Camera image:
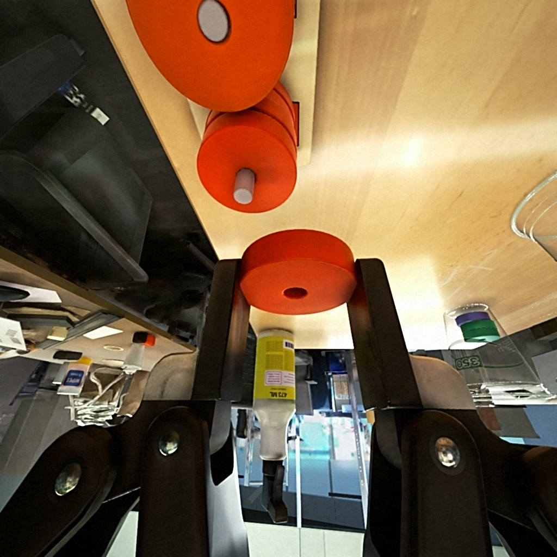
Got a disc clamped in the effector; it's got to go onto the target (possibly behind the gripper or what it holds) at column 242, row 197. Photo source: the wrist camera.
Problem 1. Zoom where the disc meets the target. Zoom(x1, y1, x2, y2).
zoom(200, 160, 360, 320)
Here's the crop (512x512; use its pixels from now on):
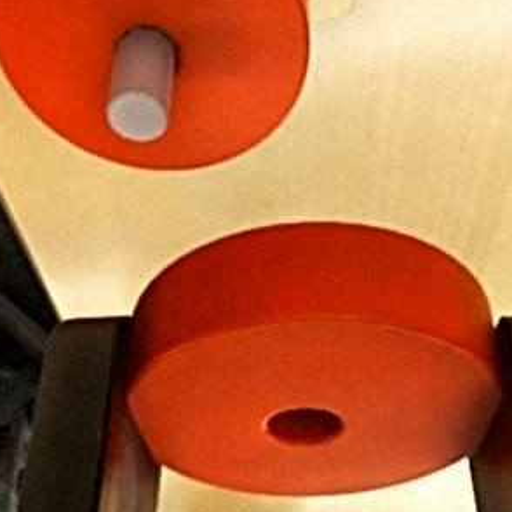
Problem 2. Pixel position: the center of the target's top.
(137, 119)
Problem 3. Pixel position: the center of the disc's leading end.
(308, 340)
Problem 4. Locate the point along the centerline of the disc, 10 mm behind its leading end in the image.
(311, 425)
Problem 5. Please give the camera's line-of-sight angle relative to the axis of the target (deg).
42°
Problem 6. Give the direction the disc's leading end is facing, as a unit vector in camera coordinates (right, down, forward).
[0.01, -0.86, 0.51]
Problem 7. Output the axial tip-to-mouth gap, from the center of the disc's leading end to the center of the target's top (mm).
23 mm
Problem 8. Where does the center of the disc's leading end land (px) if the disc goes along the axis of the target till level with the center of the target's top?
(303, 177)
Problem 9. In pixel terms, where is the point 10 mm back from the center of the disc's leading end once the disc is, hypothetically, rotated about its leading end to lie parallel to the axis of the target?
(310, 426)
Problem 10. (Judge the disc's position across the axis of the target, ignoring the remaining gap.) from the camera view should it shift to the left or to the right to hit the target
to the left
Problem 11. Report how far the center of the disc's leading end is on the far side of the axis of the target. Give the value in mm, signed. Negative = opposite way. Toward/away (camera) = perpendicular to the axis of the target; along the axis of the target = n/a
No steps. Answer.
+7
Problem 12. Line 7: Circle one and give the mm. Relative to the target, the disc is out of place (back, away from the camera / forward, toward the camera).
Back, away from the camera, 7 mm
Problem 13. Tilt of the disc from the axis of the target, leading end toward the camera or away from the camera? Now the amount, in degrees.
away, 1°
